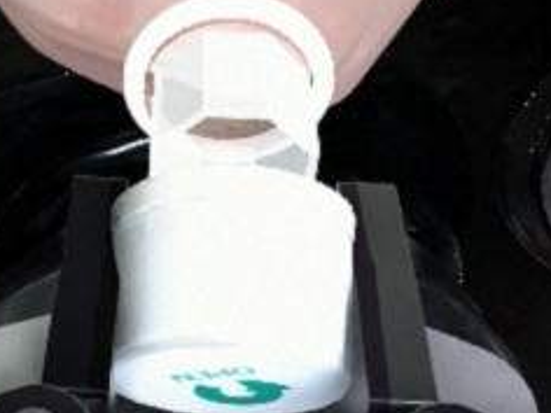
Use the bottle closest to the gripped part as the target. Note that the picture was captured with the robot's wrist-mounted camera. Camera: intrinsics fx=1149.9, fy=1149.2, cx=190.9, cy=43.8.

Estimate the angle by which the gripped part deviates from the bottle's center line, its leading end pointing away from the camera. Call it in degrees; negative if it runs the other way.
-19
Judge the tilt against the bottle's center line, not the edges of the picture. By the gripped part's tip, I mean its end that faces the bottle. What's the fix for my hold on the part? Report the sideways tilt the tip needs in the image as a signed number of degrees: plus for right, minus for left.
-2°
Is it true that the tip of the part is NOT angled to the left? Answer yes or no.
yes
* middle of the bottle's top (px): (232,173)
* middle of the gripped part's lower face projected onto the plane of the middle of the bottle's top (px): (231,145)
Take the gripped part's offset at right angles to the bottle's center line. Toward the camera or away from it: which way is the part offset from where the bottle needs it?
Toward
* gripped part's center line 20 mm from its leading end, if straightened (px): (235,346)
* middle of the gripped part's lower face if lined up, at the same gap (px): (234,247)
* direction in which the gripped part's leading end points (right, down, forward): [0.03, -0.83, 0.55]
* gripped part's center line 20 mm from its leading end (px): (231,373)
